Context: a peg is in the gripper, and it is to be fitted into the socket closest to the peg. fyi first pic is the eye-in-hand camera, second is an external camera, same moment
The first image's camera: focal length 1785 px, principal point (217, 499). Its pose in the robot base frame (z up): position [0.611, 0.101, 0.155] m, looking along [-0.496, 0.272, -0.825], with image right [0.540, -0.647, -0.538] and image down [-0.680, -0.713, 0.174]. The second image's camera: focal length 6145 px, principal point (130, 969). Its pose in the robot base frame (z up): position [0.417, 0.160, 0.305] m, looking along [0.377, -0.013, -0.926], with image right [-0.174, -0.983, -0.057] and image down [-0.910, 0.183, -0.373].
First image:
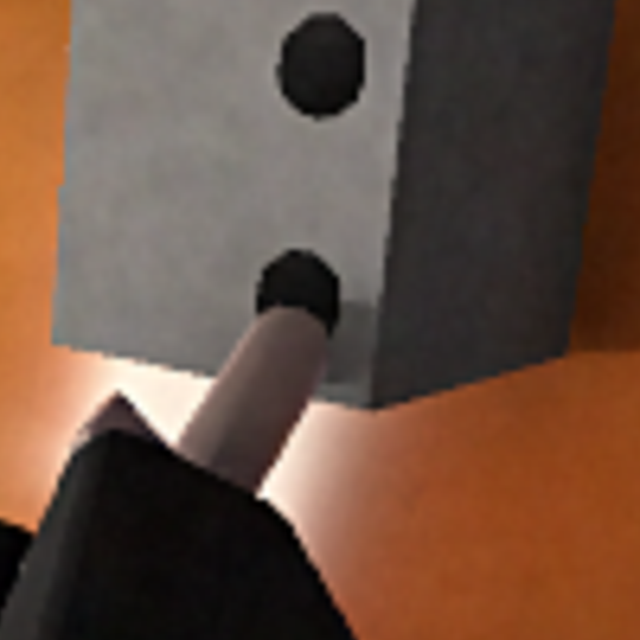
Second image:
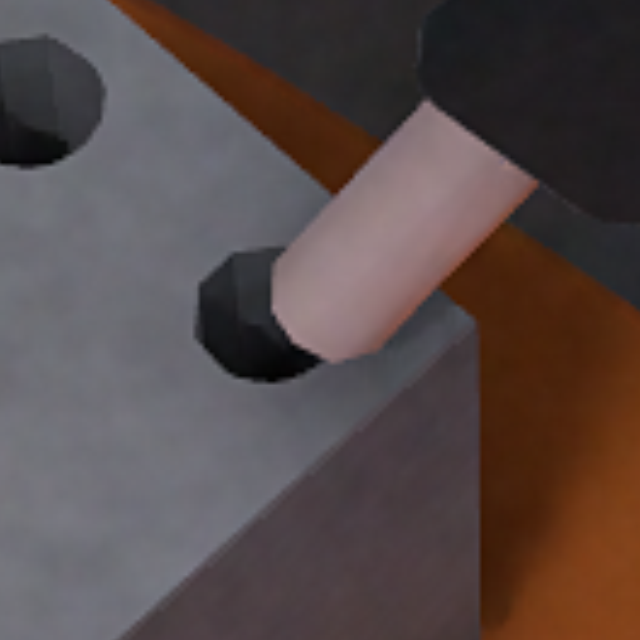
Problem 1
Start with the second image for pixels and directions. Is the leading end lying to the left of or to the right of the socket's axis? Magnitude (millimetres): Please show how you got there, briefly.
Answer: Leading end at (331, 300), socket at (268, 313)
Gap along the axis ≈ 3.1 mm
Pushed straight in, it lands at (332, 330)
Its miss has a component of 62.8 px to the right
Scale that way ≈ 20.54 px/mm
Offset = 62.8 / 20.54 = 3.1 mm
Final answer: right, 3.1 mm
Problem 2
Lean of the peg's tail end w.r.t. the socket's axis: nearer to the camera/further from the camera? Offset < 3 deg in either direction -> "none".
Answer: nearer
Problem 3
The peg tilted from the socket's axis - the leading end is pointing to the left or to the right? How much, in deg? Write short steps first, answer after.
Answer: Leading end at (331, 300)
10 mm back along its center line: (412, 214)
If it were straight, that would be at (325, 198)
The difference has a component of 86.0 px to the right
At about 21.42 px/mm, that's 86.0 / 21.42 = 4.0 mm
Its tail end leans asin(4.0 / 10) = 24° that way, so its leading end points to the left
Final answer: left, 24 deg
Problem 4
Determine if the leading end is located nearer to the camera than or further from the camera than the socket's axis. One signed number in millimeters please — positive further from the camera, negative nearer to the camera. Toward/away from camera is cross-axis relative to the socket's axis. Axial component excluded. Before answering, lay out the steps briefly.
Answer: The second image: leading end at (331, 300), socket at (268, 313)
The first image: leading end at (291, 344), socket at (298, 299)
Let g be the gap along the axis, d the offset away from the second image's camera, and s the offset to the right in the second image
s ≈ 3.1 mm
In the second image it looks 0.4 mm out along the axis: 0.47 g + 0.88 d - 0.01 s = 0.4
In the first image it looks 1.1 mm out along the axis: 0.51 g - 0.73 d - 0.46 s = 1.1
Solving: g = 3.2 mm, d = -1.2 mm
Final answer: -1.2
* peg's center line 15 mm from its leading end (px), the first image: (230, 445)
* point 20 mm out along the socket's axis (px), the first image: (145, 323)
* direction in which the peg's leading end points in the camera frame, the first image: [0.30, -0.52, 0.80]
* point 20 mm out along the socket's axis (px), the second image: (252, 107)
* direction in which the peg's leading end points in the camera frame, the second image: [-0.35, 0.30, 0.89]
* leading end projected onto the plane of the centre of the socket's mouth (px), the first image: (312, 340)
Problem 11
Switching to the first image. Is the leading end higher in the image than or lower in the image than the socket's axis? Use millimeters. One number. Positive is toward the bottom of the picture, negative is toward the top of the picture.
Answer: 3.2
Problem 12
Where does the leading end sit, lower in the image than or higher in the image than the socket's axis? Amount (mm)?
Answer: lower, 3.2 mm
